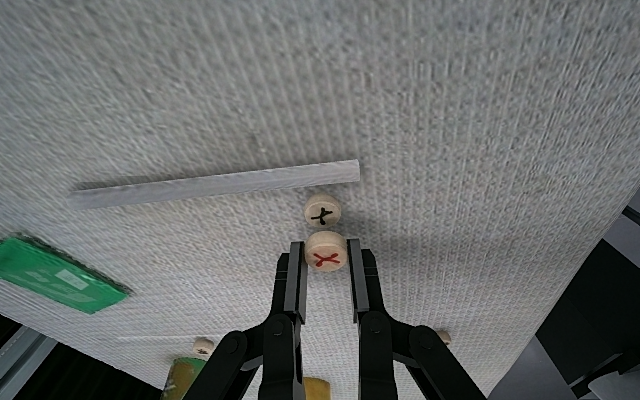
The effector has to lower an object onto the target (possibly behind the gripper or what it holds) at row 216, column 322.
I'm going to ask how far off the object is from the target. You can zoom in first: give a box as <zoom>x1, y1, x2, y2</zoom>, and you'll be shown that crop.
<zoom>280, 180, 380, 280</zoom>
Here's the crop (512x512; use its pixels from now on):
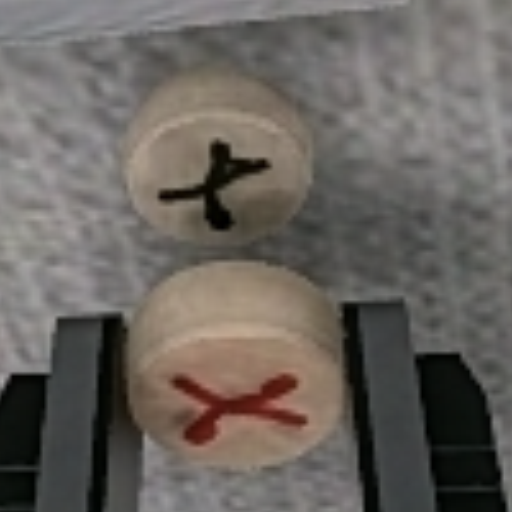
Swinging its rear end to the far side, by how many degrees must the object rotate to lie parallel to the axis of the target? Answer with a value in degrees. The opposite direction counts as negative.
1
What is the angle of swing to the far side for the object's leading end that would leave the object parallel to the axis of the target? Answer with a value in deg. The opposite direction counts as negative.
-1
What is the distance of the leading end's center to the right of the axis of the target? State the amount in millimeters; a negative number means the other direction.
2.1
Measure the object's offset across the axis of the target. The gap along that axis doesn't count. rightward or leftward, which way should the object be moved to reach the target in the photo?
leftward
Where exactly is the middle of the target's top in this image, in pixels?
(218, 186)
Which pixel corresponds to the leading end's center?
(236, 327)
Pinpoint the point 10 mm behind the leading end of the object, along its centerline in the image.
(236, 398)
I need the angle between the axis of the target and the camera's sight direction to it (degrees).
42°
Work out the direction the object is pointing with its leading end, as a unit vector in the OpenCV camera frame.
[0.02, -0.61, 0.79]
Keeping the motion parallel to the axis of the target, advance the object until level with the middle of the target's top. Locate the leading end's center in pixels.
(234, 187)
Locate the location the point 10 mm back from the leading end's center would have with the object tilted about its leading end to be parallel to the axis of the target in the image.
(237, 398)
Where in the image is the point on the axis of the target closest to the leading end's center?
(217, 327)
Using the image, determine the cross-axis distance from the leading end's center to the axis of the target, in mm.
2.1 mm
